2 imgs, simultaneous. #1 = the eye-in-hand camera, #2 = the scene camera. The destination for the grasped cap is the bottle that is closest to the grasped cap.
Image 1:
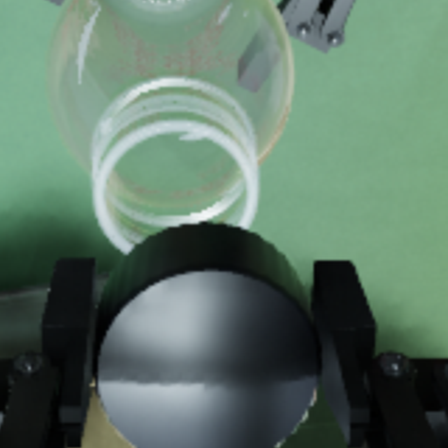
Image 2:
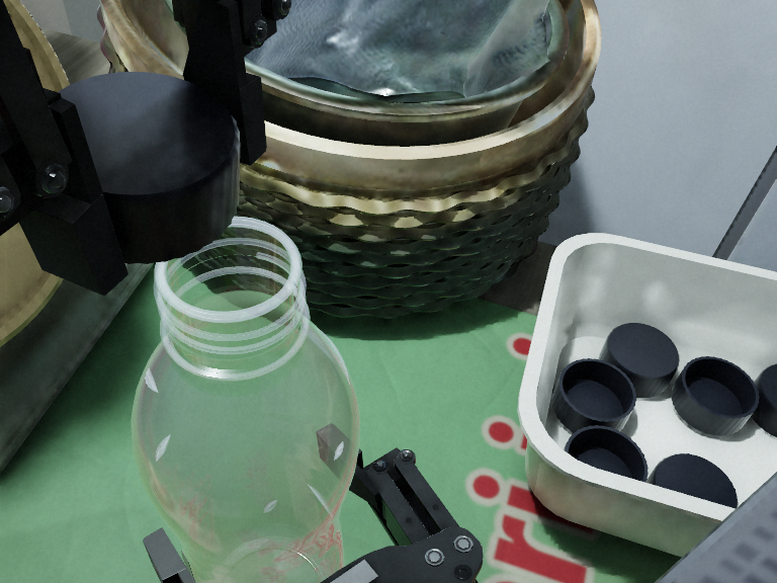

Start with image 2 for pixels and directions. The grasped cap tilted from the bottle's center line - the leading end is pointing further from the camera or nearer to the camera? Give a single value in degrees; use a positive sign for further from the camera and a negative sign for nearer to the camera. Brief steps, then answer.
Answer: If it were straight, the grasped cap would be seen about 51° from end-on
It's seen about 47° from end-on
Its tail end leans 51 - 47 = 4° nearer to the camera, so its leading end points further from the camera
Final answer: +4

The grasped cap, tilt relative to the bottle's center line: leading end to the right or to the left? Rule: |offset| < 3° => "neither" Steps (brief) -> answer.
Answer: Leading end at (144, 194)
10 mm back along its center line: (140, 158)
If it were straight, that would be at (135, 156)
The difference has a component of 4.1 px to the right
At about 5.07 px/mm, that's 4.1 / 5.07 = 0.8 mm
Its tail end leans asin(0.8 / 10) = 5° that way, so its leading end points to the left
Final answer: Left

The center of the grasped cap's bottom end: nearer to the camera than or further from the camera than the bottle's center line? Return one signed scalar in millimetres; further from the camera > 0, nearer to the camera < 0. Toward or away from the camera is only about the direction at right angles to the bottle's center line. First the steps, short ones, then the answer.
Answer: Image 2: leading end at (144, 194), bottle at (228, 263)
Image 1: leading end at (203, 319), bottle at (176, 198)
Let g be the gap along the axis, d the offset away from image 2's camera, and s the offset to the right in image 2
s ≈ -15.6 mm
In image 2 it looks 16.7 mm out along the axis: 0.71 g + 0.7 d + 0.04 s = 16.7
In image 1 it looks 3.9 mm across the axis (right is positive): -0.77 d - 0.64 s = 3.9
Solving: g = 16.6 mm, d = 7.9 mm
Final answer: +7.9

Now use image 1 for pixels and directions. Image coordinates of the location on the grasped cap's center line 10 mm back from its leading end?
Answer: (205, 348)

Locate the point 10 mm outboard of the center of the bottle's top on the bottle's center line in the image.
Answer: (177, 224)

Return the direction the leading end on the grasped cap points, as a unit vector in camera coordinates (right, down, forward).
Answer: [-0.05, -0.21, 0.98]

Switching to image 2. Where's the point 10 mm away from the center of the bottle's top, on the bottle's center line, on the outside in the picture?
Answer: (224, 231)

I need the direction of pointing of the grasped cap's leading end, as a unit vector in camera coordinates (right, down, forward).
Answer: [-0.17, 0.64, 0.75]

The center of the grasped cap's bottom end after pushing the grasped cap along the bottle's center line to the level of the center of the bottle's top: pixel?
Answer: (156, 249)

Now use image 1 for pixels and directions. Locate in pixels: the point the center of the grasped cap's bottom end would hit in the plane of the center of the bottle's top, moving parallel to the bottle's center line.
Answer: (199, 271)

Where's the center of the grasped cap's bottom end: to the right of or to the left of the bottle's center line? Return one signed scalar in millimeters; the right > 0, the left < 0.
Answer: +3.6

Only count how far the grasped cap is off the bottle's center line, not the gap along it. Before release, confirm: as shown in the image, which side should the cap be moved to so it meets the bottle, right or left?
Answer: Left
